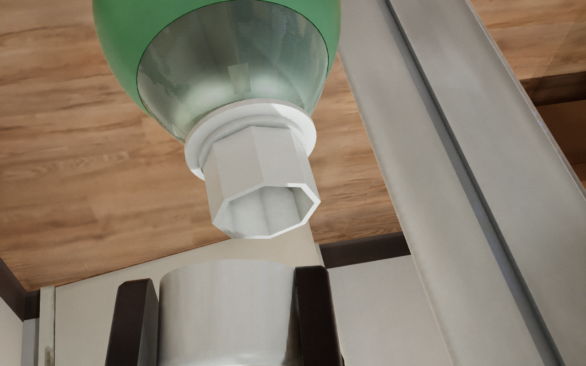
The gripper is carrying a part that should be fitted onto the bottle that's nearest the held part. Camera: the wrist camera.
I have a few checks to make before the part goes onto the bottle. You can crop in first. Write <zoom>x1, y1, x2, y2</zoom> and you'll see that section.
<zoom>130, 16, 480, 366</zoom>
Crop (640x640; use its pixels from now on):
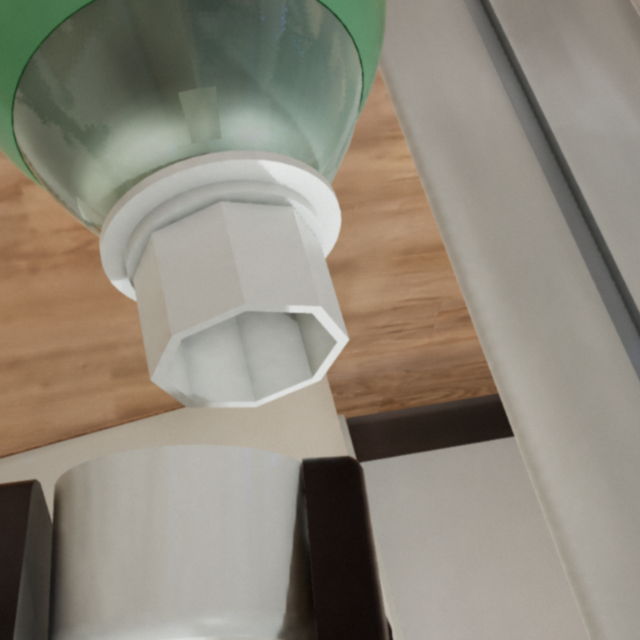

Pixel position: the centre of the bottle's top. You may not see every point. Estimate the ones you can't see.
(251, 360)

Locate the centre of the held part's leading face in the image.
(187, 488)

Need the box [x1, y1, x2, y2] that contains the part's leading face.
[54, 444, 315, 523]

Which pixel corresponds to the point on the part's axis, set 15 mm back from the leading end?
(189, 621)

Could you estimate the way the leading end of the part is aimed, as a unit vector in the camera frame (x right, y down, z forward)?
[-0.06, -0.89, 0.45]

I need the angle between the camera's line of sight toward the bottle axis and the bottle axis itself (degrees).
59°

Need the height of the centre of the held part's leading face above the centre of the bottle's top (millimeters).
14 mm

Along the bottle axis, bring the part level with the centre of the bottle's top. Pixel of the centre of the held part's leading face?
(169, 384)

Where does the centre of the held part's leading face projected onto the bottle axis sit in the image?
(274, 463)

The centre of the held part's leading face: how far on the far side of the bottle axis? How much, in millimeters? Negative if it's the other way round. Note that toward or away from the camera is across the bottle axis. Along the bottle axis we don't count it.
2

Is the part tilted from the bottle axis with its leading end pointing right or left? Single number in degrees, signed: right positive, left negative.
9

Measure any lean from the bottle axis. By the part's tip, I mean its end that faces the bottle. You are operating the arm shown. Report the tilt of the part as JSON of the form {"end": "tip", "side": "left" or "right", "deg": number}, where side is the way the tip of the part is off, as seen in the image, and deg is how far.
{"end": "tip", "side": "right", "deg": 9}

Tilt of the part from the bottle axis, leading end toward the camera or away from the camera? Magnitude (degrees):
Toward, 7°

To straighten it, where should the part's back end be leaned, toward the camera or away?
It should be leaned toward the camera.

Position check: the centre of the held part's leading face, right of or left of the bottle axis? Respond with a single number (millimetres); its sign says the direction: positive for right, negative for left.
-10

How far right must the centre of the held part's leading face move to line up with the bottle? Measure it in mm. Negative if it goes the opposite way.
10
